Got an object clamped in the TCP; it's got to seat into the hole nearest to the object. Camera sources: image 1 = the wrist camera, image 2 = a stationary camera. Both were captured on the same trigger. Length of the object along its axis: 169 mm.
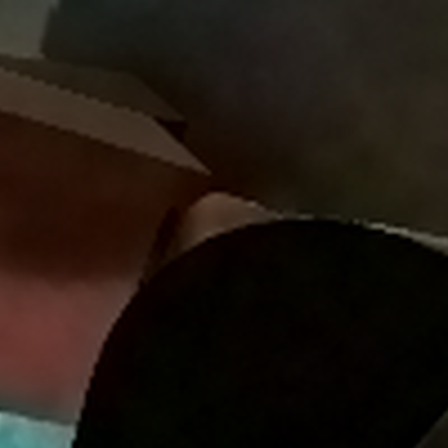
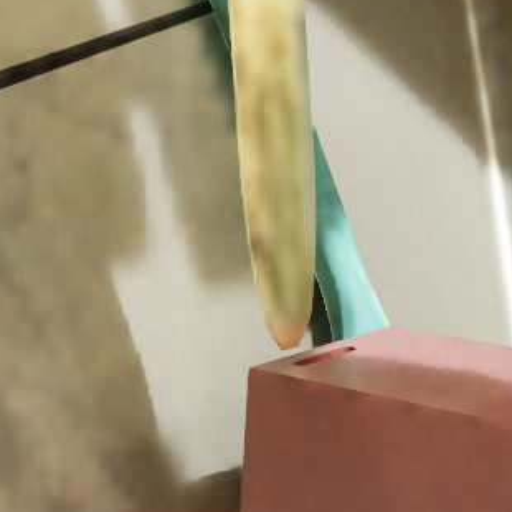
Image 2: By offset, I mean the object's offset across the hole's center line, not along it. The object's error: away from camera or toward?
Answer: Toward the camera.
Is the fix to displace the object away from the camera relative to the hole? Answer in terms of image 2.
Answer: Yes
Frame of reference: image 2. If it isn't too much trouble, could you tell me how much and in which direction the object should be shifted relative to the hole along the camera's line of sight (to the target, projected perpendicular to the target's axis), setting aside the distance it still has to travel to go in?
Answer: 5.6 mm away from the camera
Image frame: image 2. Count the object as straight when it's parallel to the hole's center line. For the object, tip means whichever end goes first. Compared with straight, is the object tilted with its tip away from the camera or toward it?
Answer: It's tilted with its tip toward the camera.
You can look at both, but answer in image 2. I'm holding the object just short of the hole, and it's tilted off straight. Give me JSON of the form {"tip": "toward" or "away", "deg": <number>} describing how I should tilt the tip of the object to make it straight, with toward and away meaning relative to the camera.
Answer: {"tip": "away", "deg": 8}
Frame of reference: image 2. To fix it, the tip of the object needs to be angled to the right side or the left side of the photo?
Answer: It needs to be angled to the left side.
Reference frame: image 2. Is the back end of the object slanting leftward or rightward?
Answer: It slants leftward.
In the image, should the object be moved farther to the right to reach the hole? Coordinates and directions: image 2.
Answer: Yes
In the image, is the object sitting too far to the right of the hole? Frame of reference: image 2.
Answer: No
